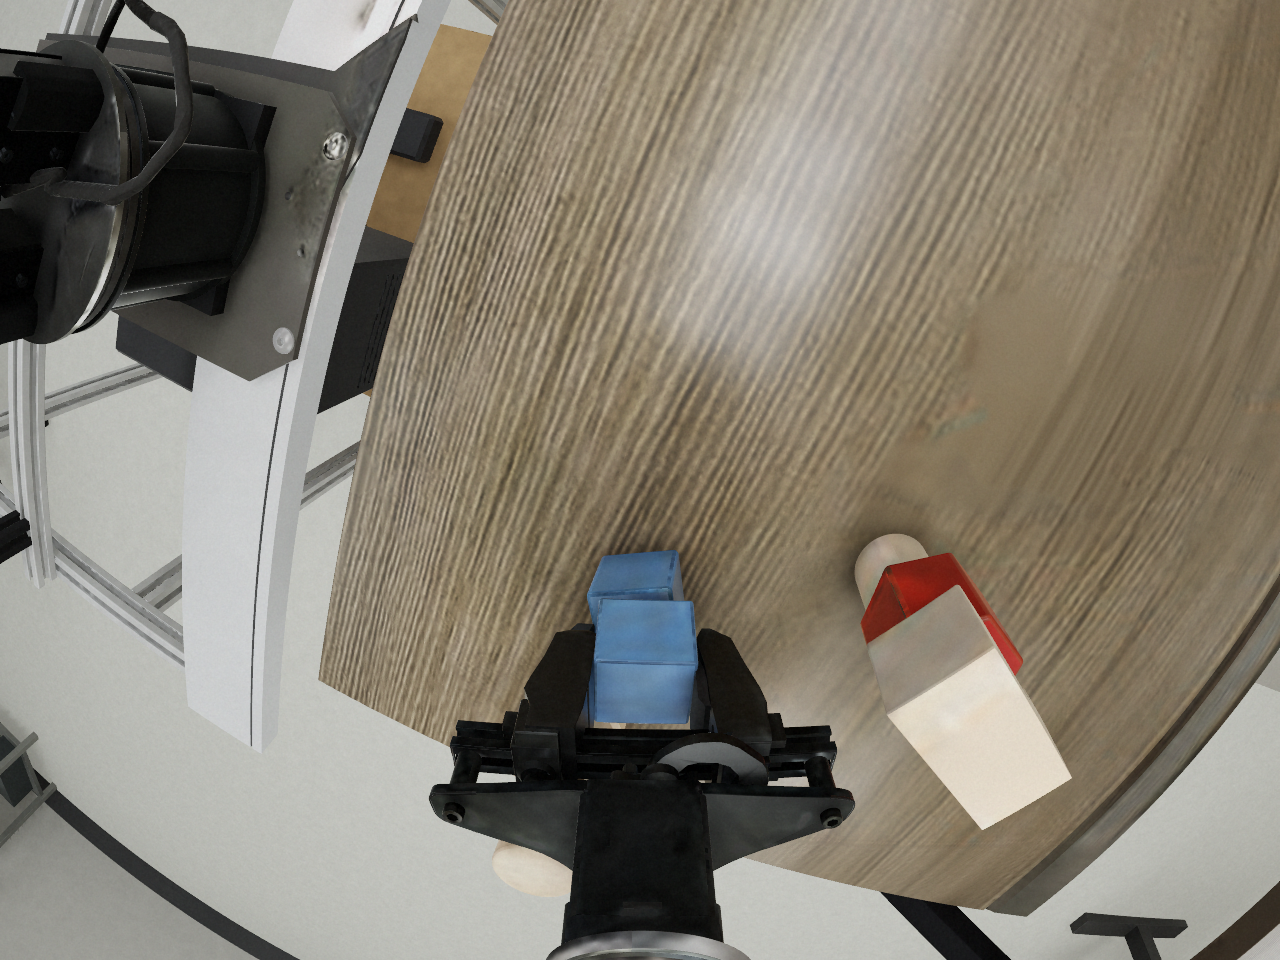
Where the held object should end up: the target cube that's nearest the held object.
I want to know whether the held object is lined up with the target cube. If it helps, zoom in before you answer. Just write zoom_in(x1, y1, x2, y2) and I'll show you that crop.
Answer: zoom_in(530, 510, 720, 700)
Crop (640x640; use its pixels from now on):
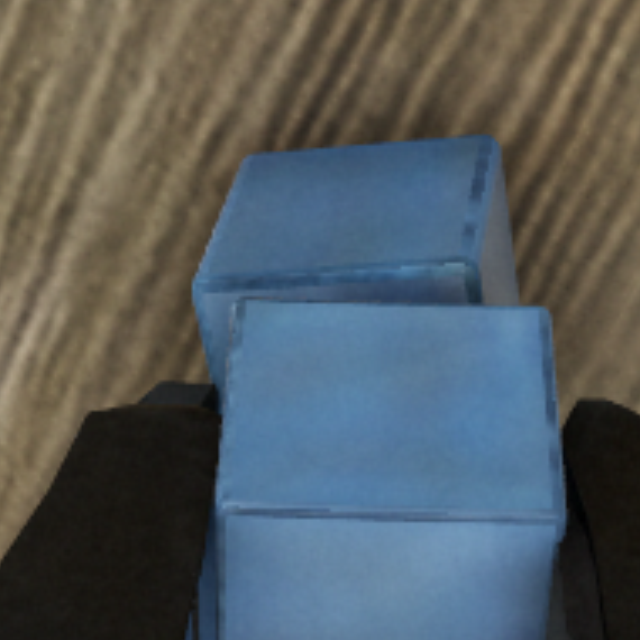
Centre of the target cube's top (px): (352, 403)
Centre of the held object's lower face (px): (384, 410)
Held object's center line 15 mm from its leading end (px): (383, 526)
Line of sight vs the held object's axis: 45°
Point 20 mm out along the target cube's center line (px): (323, 520)
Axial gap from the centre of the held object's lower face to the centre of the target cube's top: 7 mm
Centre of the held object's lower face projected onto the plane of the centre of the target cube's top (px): (393, 371)

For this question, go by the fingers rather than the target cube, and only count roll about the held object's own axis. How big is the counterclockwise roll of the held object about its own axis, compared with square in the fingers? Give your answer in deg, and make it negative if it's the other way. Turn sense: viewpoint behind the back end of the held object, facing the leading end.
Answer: -2

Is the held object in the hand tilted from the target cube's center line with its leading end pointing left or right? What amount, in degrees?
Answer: 9° left

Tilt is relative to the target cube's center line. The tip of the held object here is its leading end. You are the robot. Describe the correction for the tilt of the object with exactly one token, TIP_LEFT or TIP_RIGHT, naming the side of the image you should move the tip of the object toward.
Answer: TIP_RIGHT

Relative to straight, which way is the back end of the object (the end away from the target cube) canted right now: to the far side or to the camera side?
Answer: Far side

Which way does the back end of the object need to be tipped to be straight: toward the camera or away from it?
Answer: The back end needs to be tipped toward the camera.

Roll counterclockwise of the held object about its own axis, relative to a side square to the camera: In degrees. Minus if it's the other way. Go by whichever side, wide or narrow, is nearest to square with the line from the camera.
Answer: -3

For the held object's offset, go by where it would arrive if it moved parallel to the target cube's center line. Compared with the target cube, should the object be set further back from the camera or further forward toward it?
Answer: Further back

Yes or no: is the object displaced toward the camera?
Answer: Yes

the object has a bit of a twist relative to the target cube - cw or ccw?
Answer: cw
